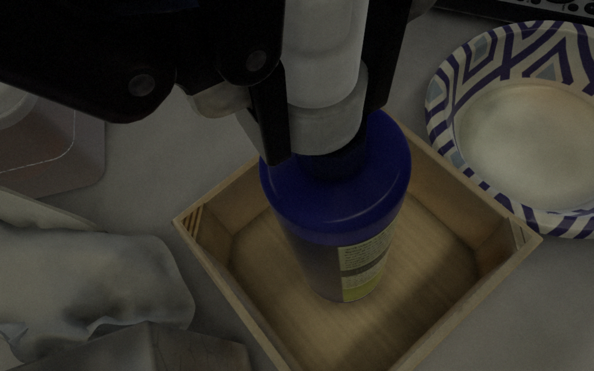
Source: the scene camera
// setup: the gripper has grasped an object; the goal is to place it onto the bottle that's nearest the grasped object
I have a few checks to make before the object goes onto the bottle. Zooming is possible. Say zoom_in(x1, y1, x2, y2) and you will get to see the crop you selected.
zoom_in(150, 0, 420, 270)
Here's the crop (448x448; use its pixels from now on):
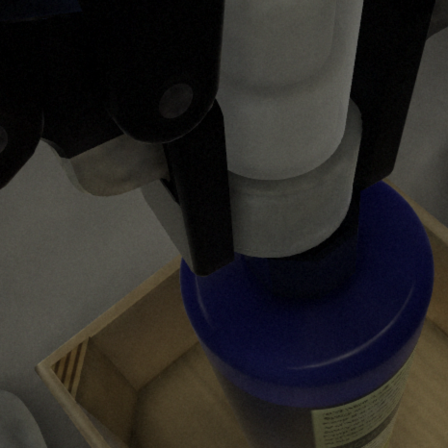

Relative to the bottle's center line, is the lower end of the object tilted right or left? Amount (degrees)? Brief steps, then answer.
Lower end at [269, 188]
30 mm back along its center line: [270, 52]
If it were straight, that would be at [249, 56]
The difference has a component of 21.2 px right
At about 7.66 px/mm, that's 21.2 / 7.66 = 2.8 mm
Its upper end leans asin(2.8 / 30) = 5° that way, so its lower end points left
So: 5° left

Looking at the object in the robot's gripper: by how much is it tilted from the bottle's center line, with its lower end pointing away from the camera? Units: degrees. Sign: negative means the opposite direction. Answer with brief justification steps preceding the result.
Lower end at [269, 188]
30 mm back along its center line: [270, 52]
If it were straight, that would be at [249, 56]
The difference has a component of 2.2 px away from the camera
At about 5.7 px/mm, that's 2.2 / 5.7 = 0.4 mm
Its upper end leans asin(0.4 / 30) = 1° that way, so its lower end points towards the camera
So: -1

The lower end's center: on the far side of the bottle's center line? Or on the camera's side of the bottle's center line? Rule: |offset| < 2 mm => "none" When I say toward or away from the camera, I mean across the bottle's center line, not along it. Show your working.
Lower end at [269, 188], bottle at [298, 208]
Gap along the axis ≈ 3.5 mm
Pushed straight on, it lands at [271, 199]
Its miss has a component of 12.7 px away from the camera
Scale that way ≈ 4.83 px/mm
Offset = 12.7 / 4.83 = 2.6 mm
So: Far side

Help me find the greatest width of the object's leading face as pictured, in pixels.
163

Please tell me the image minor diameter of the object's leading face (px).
134

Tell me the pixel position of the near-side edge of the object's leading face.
[277, 258]

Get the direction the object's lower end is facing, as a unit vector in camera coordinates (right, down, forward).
[0.03, 0.44, 0.90]

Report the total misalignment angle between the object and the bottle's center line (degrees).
5
